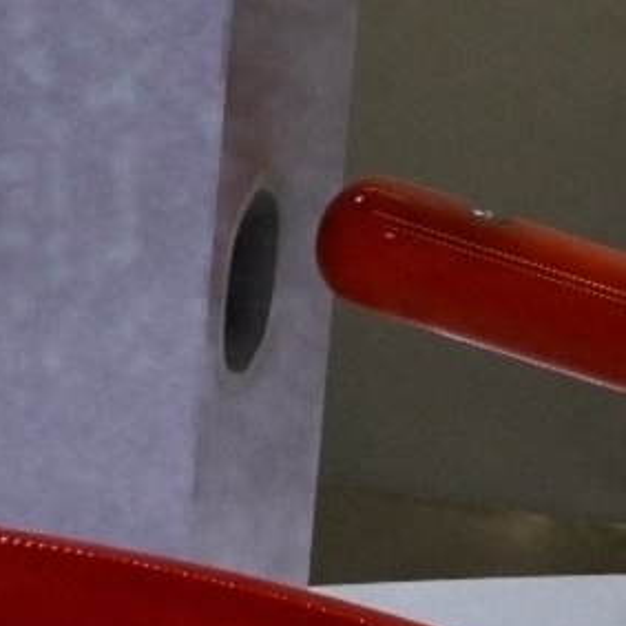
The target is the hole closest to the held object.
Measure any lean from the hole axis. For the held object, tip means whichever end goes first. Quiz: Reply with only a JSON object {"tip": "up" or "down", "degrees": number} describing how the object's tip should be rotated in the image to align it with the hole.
{"tip": "down", "degrees": 11}
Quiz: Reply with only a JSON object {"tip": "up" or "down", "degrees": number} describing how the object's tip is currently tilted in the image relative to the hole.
{"tip": "up", "degrees": 11}
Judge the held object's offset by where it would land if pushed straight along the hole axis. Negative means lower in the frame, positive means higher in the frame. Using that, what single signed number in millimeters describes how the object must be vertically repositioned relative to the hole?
-7.1 mm
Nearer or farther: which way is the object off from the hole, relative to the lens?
Farther
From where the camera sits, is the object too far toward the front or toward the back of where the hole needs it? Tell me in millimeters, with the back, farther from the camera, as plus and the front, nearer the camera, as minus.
+5.5 mm
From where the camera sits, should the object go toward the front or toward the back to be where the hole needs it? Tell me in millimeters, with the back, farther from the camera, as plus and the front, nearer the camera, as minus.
-5.5 mm
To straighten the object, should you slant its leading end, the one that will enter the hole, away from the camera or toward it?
away
